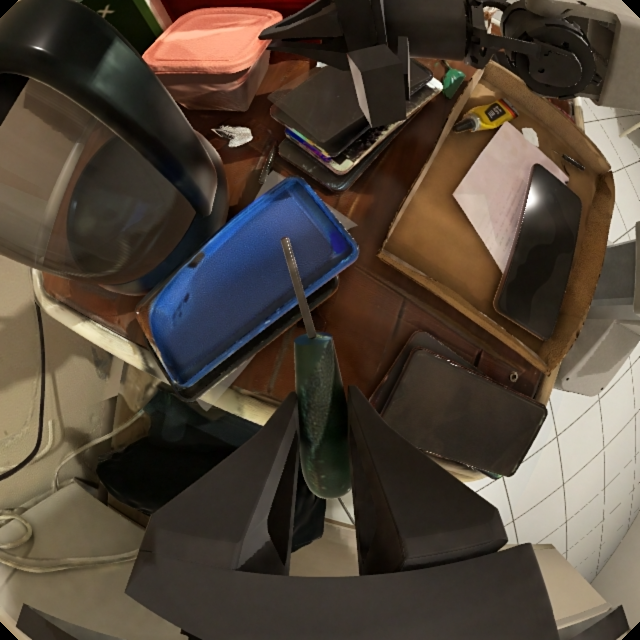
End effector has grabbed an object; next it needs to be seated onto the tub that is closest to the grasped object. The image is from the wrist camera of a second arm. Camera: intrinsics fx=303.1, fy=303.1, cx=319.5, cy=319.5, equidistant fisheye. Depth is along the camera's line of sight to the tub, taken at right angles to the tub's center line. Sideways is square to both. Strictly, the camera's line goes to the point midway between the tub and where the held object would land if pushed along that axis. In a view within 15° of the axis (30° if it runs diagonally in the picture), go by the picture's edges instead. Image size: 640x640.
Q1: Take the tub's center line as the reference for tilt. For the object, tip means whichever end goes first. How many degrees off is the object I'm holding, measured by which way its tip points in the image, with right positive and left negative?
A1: -8°
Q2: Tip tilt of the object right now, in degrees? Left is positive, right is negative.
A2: +8°
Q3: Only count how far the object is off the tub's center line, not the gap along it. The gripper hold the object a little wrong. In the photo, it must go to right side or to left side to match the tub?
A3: Left side
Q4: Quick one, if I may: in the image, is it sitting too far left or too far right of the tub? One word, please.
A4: right
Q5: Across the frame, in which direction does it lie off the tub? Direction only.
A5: right
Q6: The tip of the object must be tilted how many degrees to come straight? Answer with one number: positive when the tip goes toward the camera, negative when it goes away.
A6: -3°
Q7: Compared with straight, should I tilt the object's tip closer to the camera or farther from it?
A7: Farther from the camera.
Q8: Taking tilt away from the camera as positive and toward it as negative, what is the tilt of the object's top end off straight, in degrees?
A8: +3°
